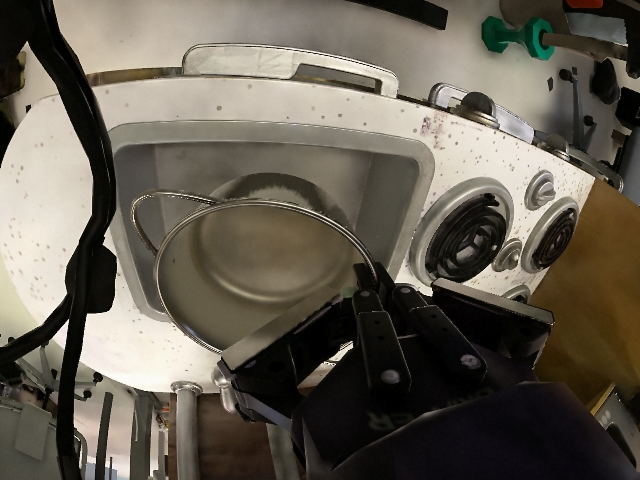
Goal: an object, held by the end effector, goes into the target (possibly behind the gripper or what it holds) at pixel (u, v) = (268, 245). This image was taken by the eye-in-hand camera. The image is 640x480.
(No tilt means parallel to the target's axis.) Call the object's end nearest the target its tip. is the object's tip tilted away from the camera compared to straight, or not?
yes
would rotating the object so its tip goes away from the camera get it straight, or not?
no
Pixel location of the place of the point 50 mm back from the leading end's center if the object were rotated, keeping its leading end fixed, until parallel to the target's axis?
[280, 293]
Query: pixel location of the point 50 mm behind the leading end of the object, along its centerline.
[265, 292]
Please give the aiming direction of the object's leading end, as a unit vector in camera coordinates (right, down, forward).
[-0.05, -0.55, 0.83]
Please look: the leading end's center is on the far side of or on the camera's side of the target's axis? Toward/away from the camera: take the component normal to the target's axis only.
camera's side
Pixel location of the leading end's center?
[272, 244]
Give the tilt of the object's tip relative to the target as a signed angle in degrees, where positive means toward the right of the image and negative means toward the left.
+10.4°
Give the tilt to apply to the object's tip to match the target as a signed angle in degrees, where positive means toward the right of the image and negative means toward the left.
-10.4°
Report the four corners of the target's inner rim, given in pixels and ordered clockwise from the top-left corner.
[109, 146], [425, 159], [374, 304], [151, 314]
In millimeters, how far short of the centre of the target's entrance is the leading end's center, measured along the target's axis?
9 mm
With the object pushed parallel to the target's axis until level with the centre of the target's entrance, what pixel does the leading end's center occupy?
[271, 237]
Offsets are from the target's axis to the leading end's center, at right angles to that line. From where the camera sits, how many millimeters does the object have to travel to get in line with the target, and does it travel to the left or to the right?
3 mm, to the left
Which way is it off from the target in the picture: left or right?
Right
